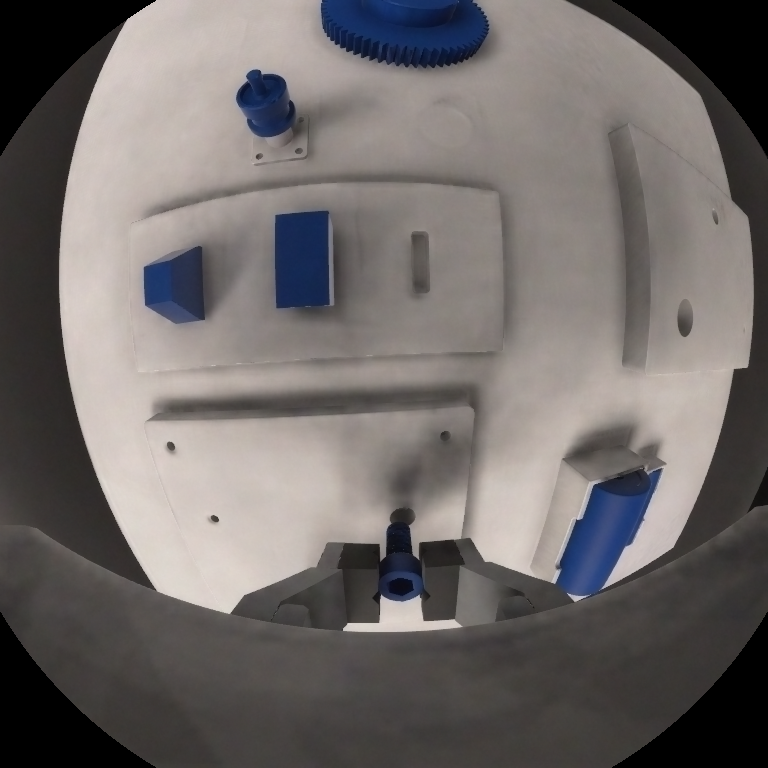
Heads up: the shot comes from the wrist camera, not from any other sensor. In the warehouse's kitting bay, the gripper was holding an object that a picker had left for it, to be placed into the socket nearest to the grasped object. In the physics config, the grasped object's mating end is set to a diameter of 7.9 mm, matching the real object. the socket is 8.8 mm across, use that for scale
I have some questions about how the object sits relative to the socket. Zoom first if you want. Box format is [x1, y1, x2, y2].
[310, 480, 460, 630]
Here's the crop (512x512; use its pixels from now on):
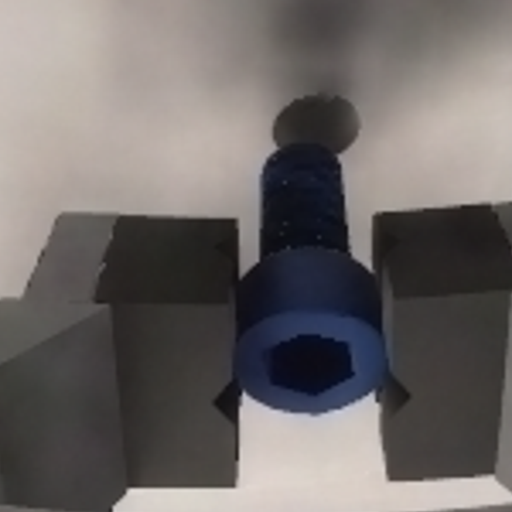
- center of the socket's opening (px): (317, 129)
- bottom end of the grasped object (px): (301, 171)
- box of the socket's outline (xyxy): [273, 95, 360, 161]
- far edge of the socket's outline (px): (324, 160)
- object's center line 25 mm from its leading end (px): (308, 341)
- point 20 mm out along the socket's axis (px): (352, 270)
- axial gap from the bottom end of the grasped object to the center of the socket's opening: 3.7 mm
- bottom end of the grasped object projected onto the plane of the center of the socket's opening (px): (296, 148)
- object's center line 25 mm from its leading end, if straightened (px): (343, 365)
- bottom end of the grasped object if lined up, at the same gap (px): (322, 151)
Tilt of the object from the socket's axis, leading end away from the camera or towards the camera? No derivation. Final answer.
away
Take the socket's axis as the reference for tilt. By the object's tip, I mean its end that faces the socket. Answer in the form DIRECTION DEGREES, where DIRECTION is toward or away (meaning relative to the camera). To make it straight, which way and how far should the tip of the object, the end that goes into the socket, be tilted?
toward 8.9
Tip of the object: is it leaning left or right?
Right.
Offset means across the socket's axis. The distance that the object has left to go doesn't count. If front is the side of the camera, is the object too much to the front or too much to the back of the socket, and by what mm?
Too much to the back, 2.0 mm.
